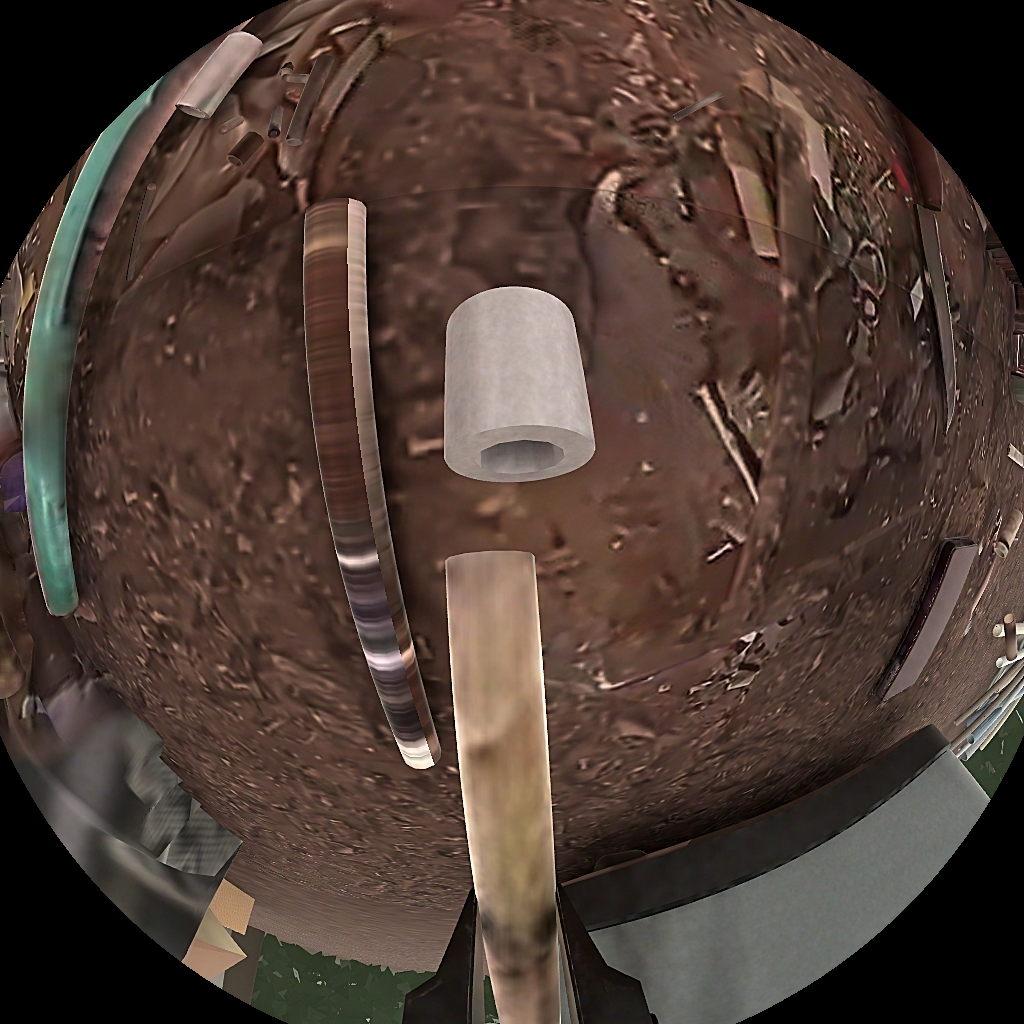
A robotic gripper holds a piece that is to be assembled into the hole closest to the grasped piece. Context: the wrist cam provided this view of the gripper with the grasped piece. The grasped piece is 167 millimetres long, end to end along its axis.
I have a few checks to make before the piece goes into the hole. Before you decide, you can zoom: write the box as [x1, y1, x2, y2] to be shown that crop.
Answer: [240, 430, 760, 950]
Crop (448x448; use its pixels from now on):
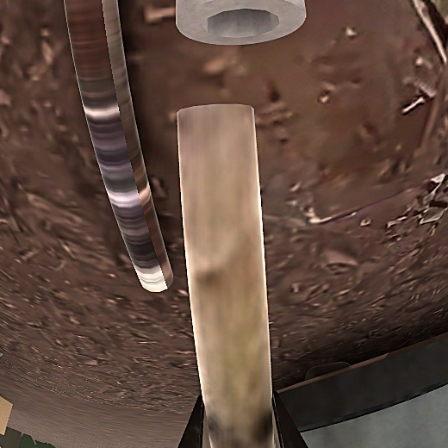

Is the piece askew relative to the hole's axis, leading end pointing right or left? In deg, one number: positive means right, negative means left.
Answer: 0

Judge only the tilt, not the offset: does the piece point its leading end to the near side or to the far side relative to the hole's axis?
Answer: far side

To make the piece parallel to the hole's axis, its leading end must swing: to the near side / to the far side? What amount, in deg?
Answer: 2° to the near side
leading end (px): [215, 110]
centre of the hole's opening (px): [241, 24]
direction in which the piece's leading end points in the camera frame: [-0.07, -0.96, 0.27]
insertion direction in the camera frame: [-0.06, -0.97, 0.24]
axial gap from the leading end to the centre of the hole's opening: 21 mm
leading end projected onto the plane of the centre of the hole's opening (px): [211, 27]
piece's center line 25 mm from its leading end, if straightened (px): [221, 214]
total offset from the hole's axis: 8 mm
